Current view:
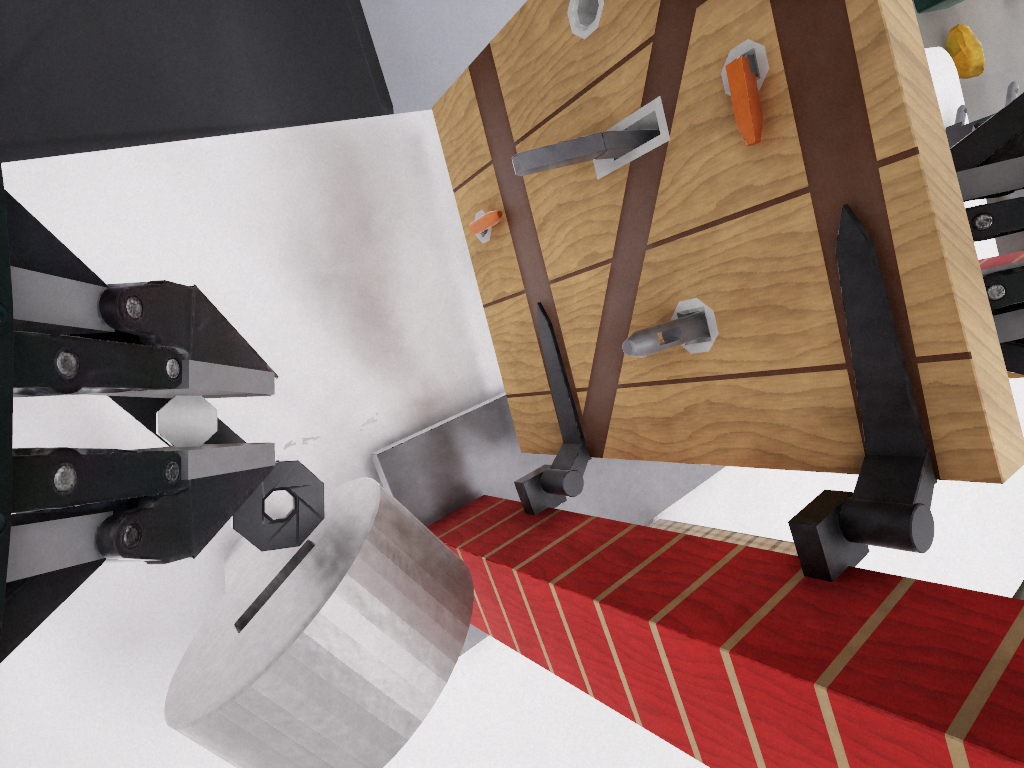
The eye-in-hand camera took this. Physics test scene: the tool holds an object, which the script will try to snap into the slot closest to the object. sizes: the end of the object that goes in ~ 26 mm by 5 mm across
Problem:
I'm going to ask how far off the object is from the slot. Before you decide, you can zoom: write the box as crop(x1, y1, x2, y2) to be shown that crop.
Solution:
crop(70, 350, 420, 700)
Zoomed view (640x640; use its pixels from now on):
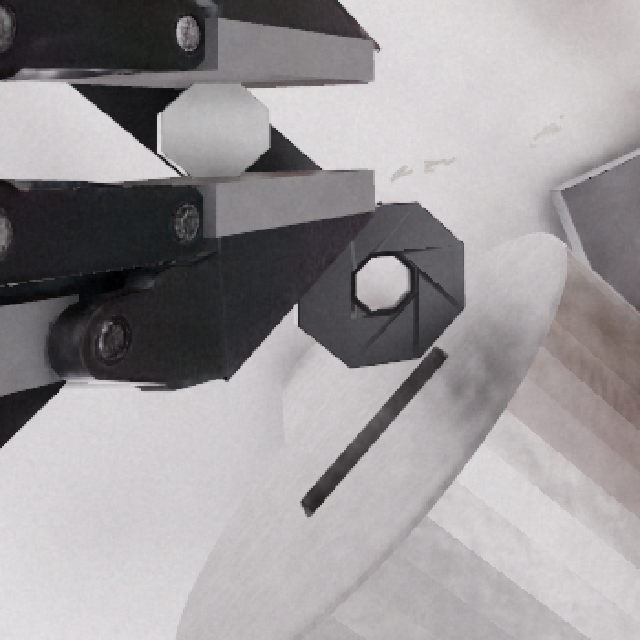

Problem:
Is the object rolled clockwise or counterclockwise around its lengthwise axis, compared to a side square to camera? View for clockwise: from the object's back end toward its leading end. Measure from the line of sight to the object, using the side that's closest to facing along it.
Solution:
counterclockwise

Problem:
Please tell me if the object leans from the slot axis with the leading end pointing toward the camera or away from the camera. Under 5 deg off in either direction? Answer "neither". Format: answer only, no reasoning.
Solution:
neither

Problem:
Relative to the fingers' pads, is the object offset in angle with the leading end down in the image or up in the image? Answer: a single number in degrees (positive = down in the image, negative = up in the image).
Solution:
+45

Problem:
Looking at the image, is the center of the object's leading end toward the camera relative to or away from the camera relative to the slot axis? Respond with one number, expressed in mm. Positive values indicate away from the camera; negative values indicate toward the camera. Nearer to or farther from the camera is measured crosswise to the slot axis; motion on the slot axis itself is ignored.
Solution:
-3

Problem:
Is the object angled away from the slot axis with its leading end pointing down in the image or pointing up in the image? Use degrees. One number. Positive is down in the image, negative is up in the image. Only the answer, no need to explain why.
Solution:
0

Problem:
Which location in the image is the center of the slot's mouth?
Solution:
(375, 427)

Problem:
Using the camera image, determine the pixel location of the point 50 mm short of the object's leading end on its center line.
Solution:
(200, 128)

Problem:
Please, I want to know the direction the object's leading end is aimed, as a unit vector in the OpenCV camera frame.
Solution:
[0.62, 0.71, 0.33]

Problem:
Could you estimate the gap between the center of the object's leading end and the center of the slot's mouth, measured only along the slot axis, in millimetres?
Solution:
4 mm

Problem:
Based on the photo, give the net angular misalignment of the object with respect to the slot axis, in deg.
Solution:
0 deg
